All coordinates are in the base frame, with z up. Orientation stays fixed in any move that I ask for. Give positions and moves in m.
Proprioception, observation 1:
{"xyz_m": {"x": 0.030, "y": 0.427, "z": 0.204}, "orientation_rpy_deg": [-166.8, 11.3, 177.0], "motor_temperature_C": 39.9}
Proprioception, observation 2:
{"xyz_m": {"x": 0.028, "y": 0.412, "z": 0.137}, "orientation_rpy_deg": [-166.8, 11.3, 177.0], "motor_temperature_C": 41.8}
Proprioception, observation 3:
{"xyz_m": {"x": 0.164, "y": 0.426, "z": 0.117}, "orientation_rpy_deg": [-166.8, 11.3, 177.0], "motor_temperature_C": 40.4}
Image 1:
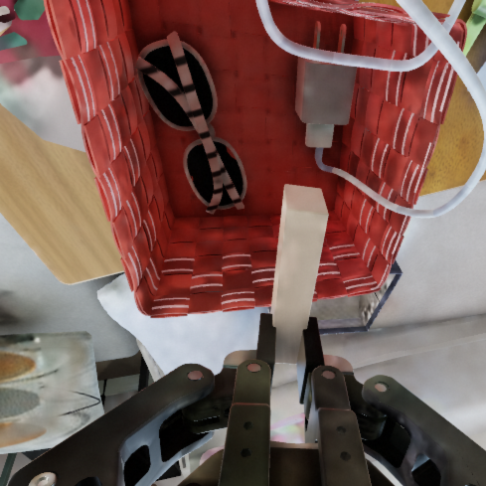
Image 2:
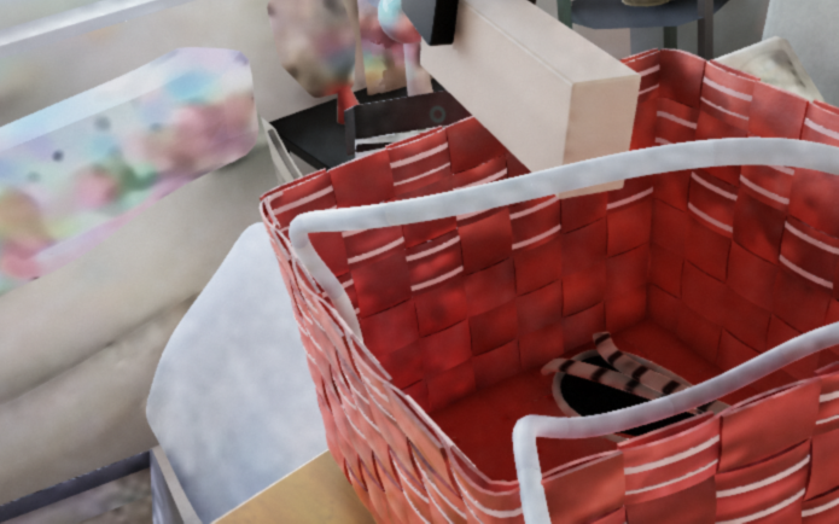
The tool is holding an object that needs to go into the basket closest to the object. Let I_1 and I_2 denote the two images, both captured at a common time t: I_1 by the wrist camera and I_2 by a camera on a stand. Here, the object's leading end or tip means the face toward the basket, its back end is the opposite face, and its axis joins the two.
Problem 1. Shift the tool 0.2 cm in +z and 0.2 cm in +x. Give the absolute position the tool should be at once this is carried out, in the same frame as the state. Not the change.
{"x": 0.166, "y": 0.426, "z": 0.119}
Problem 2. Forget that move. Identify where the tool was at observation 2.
{"x": 0.028, "y": 0.412, "z": 0.137}
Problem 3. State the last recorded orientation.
[-166.8, 11.3, 177.0]
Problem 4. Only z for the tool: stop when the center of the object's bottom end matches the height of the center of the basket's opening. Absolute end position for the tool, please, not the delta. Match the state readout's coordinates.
{"x": 0.164, "y": 0.426, "z": 0.098}
